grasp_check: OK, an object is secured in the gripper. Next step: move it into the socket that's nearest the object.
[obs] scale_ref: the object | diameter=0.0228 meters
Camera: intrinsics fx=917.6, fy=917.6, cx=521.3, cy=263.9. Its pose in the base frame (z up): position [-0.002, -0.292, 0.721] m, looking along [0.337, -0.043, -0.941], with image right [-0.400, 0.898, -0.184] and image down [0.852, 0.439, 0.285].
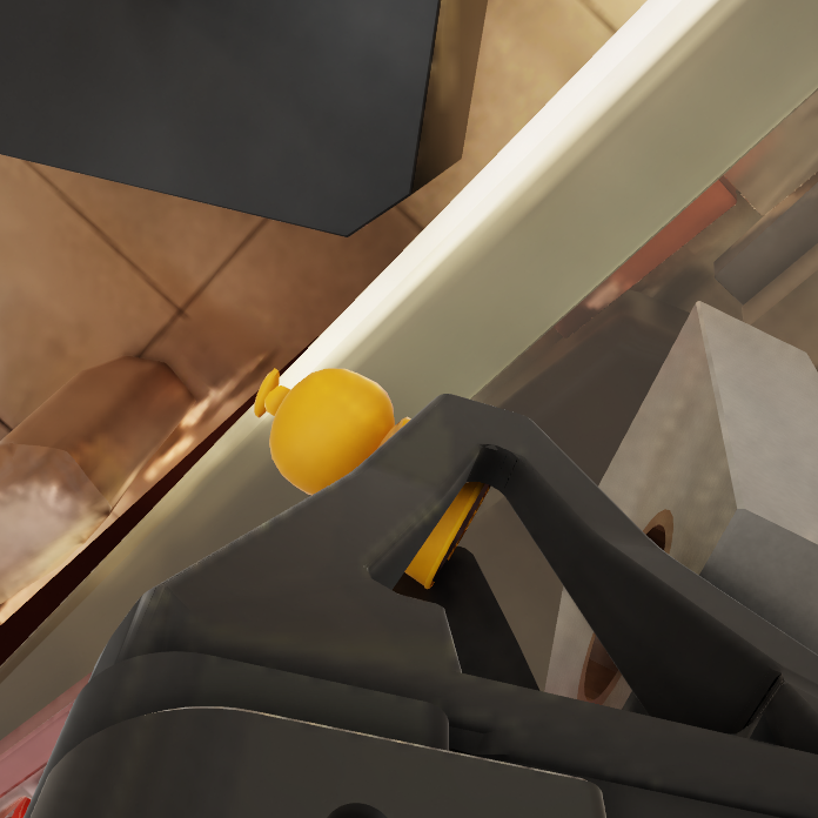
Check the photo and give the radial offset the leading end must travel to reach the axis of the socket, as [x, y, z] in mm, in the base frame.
[2.7, 0.0, -0.2]
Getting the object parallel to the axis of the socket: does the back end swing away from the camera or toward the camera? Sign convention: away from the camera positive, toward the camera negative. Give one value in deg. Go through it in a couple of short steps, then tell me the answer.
If it were straight, the object would be seen about 88° from end-on
It's seen about 92° from end-on
Its back end leans 92 - 88 = 4° away from the camera, so its leading end points toward the camera
Answer: -4
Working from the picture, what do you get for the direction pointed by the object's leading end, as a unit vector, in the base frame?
[0.02, 1.00, 0.10]
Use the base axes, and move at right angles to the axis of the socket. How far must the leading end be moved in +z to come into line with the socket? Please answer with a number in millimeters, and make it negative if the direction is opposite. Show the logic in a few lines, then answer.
Move down in the image ≈ 2.1 mm, along [0.82, 0.00, 0.58]
Move away from the camera ≈ 1.8 mm, along [0.58, 0.00, -0.82]
z: 2.1 × 0.58 + 1.8 × -0.82 = -0.3 mm
Answer: -0.3
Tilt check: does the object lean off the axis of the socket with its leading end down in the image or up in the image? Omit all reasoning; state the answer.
down
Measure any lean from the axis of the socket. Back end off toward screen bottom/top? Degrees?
Toward screen top, 4°
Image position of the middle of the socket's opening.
(624,609)
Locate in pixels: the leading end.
(471,515)
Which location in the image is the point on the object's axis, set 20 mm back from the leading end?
(351,444)
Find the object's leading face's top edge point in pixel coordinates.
(511,444)
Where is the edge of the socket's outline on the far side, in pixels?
(608,601)
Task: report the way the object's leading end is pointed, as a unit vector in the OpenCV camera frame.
[0.87, 0.48, -0.13]
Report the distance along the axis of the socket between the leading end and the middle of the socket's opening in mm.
25.3 mm
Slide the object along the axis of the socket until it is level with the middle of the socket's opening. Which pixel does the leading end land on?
(632,596)
